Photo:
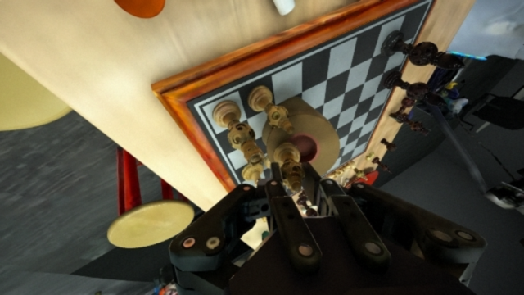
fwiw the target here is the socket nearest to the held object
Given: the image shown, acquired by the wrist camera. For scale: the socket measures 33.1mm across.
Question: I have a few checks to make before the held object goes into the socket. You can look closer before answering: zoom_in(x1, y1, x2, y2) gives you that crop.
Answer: zoom_in(230, 110, 340, 220)
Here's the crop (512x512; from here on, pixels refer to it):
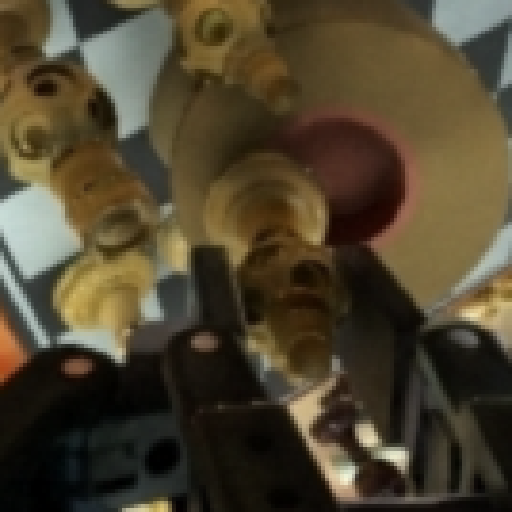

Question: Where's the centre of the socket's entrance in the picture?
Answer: (334, 185)

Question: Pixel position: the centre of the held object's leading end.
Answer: (263, 207)

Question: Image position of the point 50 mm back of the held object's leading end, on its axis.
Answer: (298, 310)

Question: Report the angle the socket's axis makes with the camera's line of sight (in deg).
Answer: 23°

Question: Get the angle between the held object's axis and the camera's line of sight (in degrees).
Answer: 22°

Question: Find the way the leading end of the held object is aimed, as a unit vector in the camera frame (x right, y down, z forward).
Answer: [0.01, -0.33, 0.94]

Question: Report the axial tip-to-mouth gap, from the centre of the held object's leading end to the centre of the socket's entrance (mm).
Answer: 9.3 mm

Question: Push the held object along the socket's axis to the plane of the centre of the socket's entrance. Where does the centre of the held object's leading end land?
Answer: (265, 191)

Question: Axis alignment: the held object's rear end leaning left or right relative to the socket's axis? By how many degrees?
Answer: right, 9°

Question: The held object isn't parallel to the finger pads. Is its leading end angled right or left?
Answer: right

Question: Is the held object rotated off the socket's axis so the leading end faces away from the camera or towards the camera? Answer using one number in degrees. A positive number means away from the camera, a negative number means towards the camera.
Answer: 3

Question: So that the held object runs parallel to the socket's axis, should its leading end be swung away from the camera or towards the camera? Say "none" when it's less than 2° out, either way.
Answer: towards
